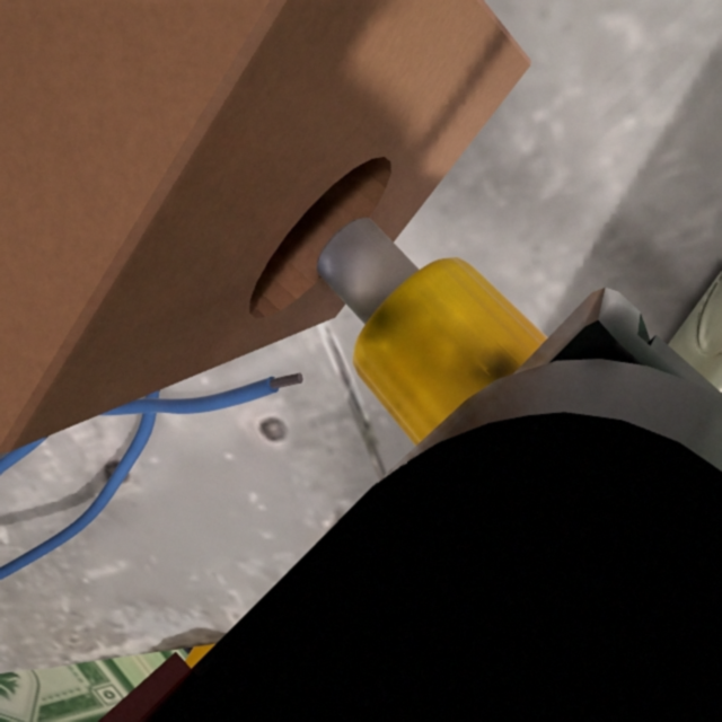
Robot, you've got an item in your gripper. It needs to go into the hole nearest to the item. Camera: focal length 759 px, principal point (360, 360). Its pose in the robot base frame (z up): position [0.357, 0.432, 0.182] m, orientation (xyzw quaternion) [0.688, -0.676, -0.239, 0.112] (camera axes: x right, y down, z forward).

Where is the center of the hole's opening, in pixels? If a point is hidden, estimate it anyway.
(322, 241)
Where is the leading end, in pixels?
(342, 243)
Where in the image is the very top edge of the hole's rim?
(390, 161)
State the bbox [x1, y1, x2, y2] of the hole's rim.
[249, 157, 390, 317]
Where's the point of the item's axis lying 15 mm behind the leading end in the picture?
(416, 322)
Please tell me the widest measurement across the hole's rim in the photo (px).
207
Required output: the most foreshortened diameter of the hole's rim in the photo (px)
55
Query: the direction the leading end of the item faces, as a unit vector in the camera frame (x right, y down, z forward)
[-0.65, -0.72, 0.25]
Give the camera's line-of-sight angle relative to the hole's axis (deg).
75
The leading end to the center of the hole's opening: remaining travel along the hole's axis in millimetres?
1.5 mm
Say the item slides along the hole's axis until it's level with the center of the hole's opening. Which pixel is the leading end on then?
(333, 236)
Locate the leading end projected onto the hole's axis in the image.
(330, 248)
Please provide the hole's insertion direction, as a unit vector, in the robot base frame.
[0.54, 0.79, -0.29]
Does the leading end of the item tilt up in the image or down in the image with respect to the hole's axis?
up
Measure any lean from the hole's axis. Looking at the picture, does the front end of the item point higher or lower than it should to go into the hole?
higher
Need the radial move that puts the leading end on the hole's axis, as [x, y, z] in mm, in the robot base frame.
[0.5, 0.9, 3.2]
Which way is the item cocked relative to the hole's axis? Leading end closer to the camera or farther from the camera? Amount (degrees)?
8° farther
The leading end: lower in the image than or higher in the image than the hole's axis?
higher
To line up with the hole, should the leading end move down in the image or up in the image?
down
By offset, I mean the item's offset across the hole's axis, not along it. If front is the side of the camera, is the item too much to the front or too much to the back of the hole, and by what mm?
Too much to the back, 3.0 mm.
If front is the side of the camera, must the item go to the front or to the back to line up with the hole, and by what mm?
To the front, 3.0 mm.
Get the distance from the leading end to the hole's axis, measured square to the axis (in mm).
3.4
